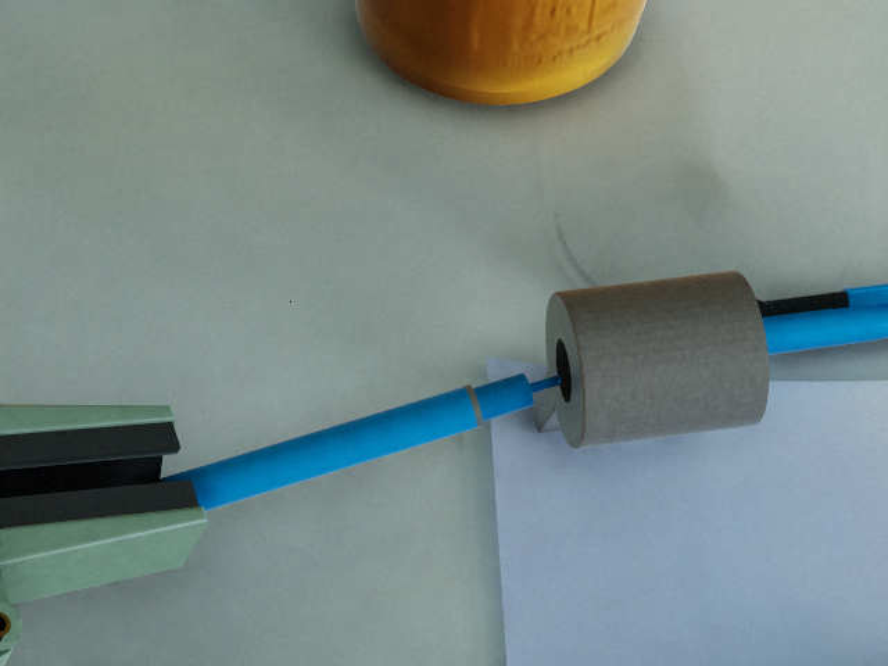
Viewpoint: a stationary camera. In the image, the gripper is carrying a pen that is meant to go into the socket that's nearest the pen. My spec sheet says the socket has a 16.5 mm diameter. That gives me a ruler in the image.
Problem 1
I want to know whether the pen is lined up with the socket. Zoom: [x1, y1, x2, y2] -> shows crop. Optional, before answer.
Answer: [390, 240, 630, 480]
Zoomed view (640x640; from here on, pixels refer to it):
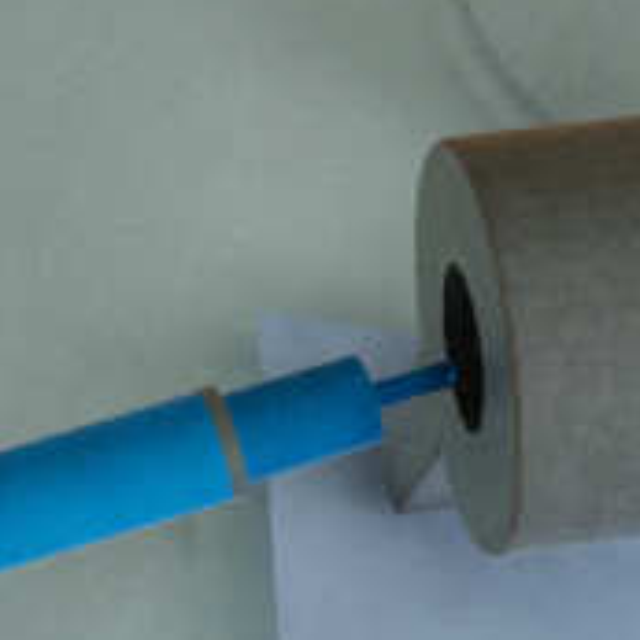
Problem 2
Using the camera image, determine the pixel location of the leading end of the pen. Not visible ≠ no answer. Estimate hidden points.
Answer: (457, 370)
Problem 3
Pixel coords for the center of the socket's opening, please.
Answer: (463, 348)
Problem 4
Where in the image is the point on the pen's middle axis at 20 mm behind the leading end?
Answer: (261, 430)
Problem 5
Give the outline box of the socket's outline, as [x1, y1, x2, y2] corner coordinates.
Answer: [442, 263, 484, 434]
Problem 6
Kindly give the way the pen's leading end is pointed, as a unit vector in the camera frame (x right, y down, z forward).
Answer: [0.95, -0.28, 0.15]
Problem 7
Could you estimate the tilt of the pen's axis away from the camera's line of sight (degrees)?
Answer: 78.3
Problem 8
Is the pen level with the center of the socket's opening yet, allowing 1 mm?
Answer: yes
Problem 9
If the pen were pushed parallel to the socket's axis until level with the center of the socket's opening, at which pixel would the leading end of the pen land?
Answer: (465, 369)
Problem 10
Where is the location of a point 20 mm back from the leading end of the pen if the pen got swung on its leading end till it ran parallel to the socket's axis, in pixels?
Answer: (254, 396)
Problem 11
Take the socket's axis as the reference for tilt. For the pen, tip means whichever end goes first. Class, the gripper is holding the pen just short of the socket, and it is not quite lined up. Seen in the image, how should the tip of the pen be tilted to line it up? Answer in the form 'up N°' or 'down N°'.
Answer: down 9.6°
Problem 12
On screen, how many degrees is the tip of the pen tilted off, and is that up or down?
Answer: 9.6°, up
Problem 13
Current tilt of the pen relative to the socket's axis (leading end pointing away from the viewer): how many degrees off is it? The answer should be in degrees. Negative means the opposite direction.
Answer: 0.1
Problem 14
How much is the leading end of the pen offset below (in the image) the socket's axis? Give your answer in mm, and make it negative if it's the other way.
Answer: 2.1
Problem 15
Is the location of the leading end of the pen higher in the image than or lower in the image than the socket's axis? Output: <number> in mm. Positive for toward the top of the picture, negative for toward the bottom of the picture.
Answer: -2.1
